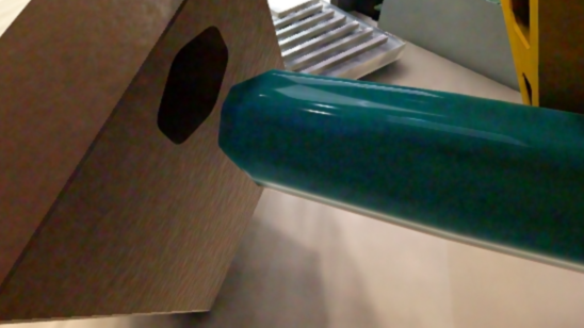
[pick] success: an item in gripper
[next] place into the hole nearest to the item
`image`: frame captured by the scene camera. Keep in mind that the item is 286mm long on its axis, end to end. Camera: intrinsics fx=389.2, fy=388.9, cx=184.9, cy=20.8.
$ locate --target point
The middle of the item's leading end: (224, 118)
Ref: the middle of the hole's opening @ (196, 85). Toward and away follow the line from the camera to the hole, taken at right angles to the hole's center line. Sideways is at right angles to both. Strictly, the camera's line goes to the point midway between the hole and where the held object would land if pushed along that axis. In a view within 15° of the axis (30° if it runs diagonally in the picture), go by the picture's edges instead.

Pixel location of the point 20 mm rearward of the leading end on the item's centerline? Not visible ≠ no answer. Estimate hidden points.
(337, 141)

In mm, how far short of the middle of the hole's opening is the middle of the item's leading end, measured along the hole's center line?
8.8 mm

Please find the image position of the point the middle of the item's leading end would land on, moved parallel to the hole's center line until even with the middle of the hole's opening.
(186, 101)

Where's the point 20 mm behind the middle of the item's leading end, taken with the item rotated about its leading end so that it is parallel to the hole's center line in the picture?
(331, 166)

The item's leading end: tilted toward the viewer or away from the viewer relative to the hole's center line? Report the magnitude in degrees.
5° toward

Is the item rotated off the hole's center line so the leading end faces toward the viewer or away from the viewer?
Toward

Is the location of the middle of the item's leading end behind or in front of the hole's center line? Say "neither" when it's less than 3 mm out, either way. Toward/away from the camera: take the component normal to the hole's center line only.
neither

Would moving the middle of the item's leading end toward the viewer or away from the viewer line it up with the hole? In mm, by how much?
1.6 mm away

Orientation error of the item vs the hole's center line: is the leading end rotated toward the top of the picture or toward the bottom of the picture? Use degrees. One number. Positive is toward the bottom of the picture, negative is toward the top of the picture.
12
